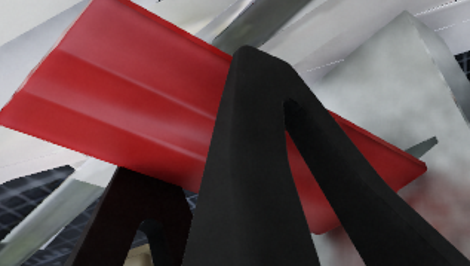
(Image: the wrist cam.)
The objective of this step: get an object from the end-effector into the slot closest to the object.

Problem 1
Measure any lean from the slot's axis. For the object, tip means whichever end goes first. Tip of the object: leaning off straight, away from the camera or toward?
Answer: Toward
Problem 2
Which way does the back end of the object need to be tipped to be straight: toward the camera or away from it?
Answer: The back end needs to be tipped toward the camera.
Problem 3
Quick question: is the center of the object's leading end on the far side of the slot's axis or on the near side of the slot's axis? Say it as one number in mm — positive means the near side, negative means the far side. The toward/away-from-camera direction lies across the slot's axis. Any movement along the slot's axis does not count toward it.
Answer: 0.1
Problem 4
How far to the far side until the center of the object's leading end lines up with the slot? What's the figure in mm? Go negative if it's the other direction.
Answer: 0.1
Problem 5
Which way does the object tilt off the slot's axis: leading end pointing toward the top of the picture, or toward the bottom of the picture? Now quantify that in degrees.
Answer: down, 5°
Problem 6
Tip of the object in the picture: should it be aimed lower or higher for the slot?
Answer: higher
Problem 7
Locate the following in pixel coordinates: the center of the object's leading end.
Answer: (370, 202)
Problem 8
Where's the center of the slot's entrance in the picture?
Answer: (378, 176)
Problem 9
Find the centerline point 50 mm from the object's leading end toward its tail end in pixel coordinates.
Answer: (239, 145)
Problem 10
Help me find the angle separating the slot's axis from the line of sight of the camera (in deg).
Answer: 37°
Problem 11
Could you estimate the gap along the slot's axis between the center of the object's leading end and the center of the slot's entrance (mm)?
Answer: 1.0 mm
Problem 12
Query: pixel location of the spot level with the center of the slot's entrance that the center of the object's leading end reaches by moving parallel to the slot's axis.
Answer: (372, 203)
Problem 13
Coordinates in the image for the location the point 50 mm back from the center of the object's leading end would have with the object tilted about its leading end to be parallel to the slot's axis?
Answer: (242, 166)
